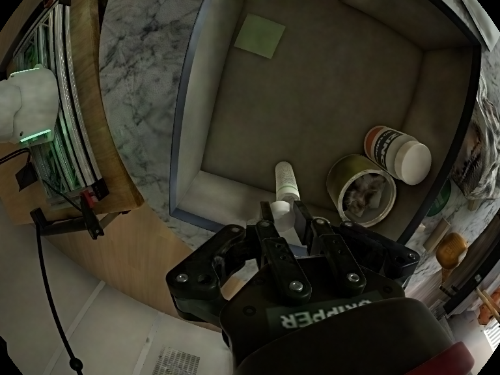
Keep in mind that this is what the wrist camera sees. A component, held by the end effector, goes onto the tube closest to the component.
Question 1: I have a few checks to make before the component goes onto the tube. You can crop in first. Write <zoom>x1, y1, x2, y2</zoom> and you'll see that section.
<zoom>240, 150, 340, 250</zoom>
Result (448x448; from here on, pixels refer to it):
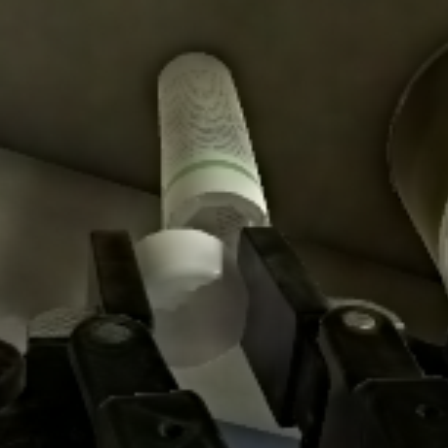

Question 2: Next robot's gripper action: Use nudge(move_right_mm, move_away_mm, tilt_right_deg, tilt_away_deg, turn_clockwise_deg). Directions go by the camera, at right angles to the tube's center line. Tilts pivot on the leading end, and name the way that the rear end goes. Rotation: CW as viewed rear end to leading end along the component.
nudge(9.3, 3.9, -6, -1, 0)

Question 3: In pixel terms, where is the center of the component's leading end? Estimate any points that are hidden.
(176, 280)

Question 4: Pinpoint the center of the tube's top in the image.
(217, 237)

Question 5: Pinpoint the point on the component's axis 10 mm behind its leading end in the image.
(184, 309)

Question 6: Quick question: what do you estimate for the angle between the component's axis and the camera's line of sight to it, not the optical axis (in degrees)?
34°

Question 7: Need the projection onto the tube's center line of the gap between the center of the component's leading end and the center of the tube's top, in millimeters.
21.7 mm

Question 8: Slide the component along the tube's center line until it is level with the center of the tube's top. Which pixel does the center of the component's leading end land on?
(173, 227)

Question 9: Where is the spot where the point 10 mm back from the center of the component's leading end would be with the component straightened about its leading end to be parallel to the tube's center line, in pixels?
(178, 309)
